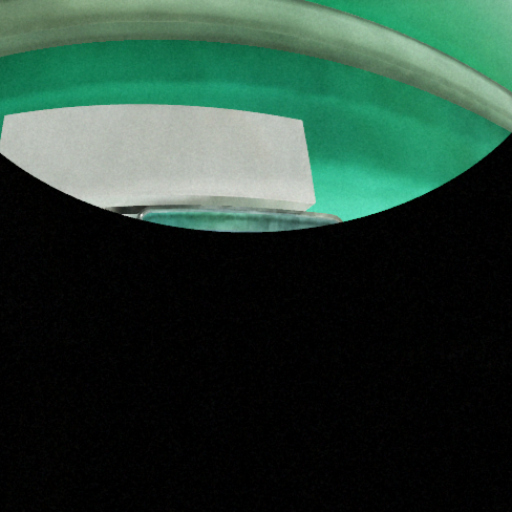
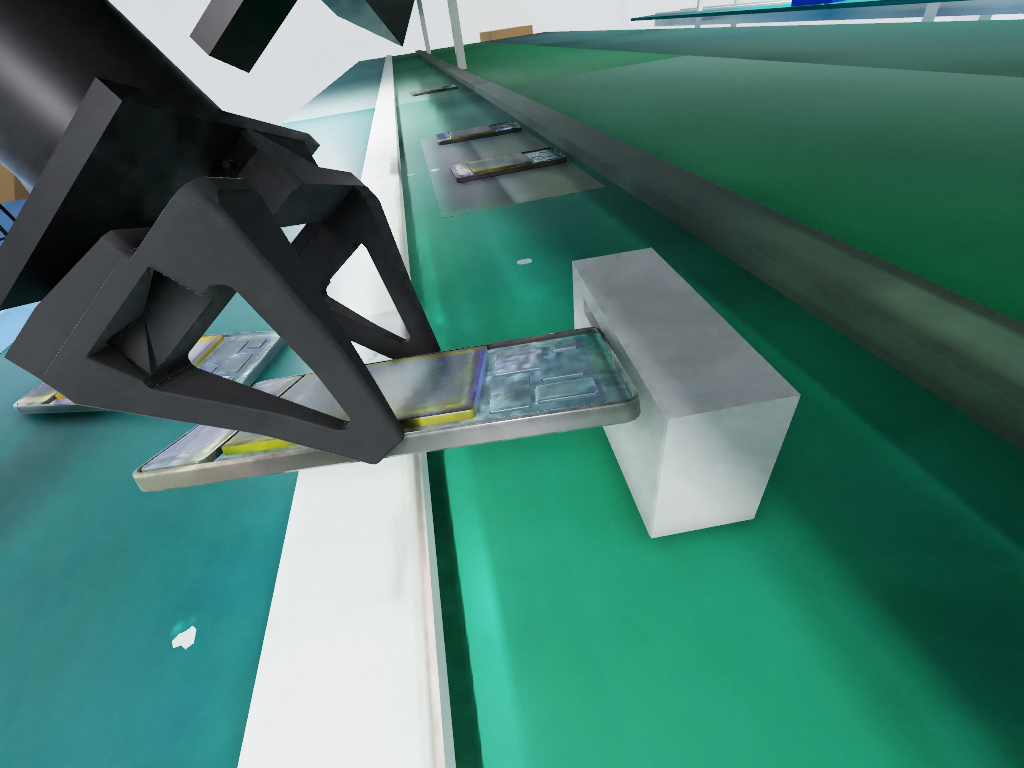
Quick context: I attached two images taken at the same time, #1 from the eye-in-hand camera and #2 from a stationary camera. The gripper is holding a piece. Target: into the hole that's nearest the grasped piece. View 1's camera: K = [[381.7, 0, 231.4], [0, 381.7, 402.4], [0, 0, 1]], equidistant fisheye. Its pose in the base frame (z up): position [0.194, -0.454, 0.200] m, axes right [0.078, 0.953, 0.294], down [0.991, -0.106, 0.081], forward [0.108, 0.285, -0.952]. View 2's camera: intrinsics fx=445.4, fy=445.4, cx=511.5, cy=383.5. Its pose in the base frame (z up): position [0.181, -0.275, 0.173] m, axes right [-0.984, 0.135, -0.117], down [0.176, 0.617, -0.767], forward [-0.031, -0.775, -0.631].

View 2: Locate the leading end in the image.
(617, 363)
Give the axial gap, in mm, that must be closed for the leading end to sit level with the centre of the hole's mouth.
5 mm
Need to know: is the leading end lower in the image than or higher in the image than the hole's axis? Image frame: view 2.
Lower
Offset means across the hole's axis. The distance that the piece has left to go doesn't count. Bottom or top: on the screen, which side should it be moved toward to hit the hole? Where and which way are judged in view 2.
top
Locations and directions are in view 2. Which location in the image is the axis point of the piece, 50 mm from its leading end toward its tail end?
(487, 383)
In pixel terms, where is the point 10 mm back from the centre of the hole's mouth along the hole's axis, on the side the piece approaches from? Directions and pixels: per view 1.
(160, 231)
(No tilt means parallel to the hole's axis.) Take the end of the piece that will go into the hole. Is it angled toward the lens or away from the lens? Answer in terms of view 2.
Toward the lens
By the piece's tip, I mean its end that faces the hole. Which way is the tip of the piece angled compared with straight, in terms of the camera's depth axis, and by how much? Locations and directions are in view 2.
Toward the camera, 6°
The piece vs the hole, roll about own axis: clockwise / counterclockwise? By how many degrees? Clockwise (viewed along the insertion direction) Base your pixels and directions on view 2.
Counterclockwise, 16 degrees
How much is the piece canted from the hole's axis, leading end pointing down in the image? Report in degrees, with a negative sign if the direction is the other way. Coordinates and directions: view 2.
1
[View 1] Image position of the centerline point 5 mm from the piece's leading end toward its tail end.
(241, 221)
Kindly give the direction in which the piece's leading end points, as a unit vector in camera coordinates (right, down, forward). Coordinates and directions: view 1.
[0.04, -0.99, -0.13]
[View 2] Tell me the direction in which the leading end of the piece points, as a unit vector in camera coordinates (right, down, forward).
[0.99, -0.15, -0.08]
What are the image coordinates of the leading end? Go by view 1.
(241, 209)
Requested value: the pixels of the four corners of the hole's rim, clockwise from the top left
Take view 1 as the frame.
(57, 211), (258, 207), (251, 214), (60, 219)
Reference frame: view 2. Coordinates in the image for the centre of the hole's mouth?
(606, 347)
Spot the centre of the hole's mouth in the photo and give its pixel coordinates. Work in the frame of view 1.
(159, 209)
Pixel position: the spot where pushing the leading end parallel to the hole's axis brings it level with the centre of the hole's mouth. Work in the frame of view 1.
(240, 197)
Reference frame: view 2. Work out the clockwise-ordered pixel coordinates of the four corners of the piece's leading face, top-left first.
(599, 326), (642, 396), (643, 419), (601, 342)
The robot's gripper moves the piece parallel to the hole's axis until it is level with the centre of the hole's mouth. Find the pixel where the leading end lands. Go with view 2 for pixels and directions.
(631, 361)
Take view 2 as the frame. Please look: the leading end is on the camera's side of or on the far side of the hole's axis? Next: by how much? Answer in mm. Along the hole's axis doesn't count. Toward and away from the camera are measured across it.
Camera's side, 32 mm
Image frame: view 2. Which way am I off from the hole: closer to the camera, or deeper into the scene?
Closer to the camera.
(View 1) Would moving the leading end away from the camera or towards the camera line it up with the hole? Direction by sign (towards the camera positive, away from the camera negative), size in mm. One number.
-6
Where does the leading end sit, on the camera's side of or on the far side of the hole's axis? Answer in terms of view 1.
Camera's side
